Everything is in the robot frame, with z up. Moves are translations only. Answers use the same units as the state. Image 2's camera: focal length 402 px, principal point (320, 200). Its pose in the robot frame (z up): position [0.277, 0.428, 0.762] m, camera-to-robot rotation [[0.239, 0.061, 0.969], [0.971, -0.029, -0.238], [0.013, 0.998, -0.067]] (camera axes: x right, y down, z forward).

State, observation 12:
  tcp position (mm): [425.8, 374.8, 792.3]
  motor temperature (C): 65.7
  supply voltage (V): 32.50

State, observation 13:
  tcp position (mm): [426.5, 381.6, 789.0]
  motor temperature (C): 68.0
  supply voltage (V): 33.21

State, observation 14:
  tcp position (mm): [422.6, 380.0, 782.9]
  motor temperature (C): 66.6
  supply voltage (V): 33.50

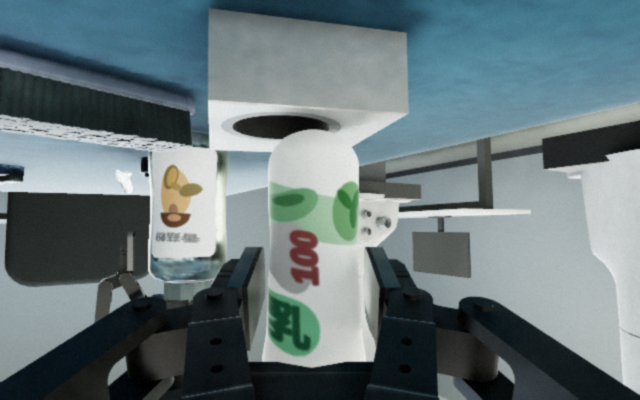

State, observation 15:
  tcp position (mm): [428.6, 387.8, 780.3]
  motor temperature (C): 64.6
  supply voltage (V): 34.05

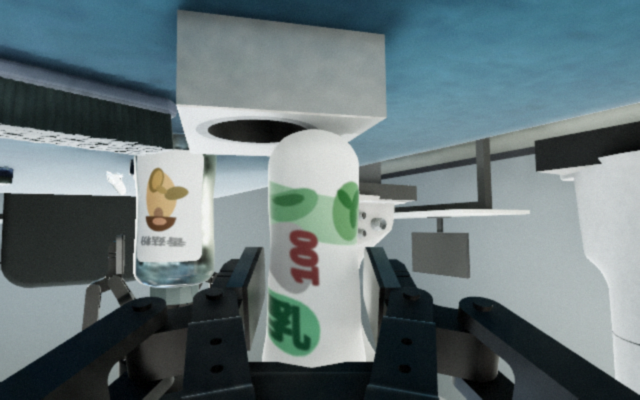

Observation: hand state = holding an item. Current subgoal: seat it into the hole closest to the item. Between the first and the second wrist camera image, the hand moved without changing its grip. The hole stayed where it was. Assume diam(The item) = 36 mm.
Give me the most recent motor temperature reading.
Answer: 64.6 C
